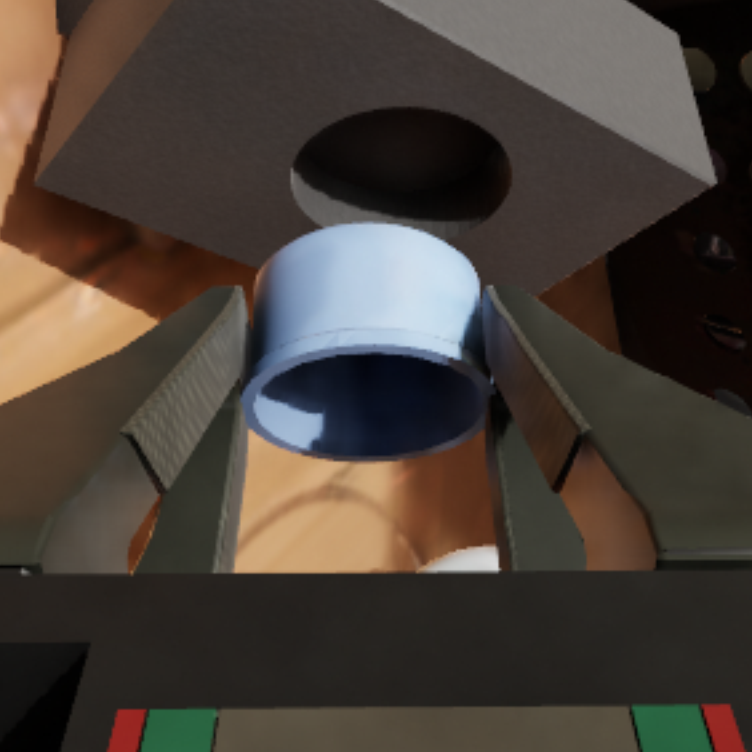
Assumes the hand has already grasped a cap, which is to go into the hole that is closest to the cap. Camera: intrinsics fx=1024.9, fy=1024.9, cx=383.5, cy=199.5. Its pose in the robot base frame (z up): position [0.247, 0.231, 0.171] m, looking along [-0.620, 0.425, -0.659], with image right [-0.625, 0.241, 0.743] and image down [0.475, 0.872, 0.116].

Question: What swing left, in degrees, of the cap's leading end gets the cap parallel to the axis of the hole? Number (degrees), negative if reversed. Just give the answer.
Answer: 0
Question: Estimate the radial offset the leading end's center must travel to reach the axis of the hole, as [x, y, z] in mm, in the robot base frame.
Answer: [-4.2, 4.4, 2.4]
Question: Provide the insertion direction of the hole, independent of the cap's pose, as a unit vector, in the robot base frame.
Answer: [-0.75, -0.44, -0.50]
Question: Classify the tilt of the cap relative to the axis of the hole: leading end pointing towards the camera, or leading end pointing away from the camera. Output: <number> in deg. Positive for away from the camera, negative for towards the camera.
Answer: 0
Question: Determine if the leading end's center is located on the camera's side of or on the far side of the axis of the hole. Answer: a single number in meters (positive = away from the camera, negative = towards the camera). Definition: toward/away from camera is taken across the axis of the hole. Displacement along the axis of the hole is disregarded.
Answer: -0.004
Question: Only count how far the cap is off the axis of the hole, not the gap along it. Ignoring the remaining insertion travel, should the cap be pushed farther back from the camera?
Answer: Yes.
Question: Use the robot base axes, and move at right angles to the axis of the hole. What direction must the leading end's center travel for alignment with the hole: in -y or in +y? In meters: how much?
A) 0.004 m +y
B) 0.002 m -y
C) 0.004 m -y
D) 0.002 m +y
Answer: A
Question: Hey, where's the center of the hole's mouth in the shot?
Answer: [401, 182]
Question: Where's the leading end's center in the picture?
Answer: [366, 281]
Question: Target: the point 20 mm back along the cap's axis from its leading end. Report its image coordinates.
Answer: [368, 408]
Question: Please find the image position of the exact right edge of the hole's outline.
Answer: [513, 181]
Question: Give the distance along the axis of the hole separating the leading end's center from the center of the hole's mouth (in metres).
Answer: 0.021 m
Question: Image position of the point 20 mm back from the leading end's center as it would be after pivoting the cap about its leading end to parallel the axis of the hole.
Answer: [367, 409]
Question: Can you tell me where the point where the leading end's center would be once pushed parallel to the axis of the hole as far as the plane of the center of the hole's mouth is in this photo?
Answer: [366, 168]
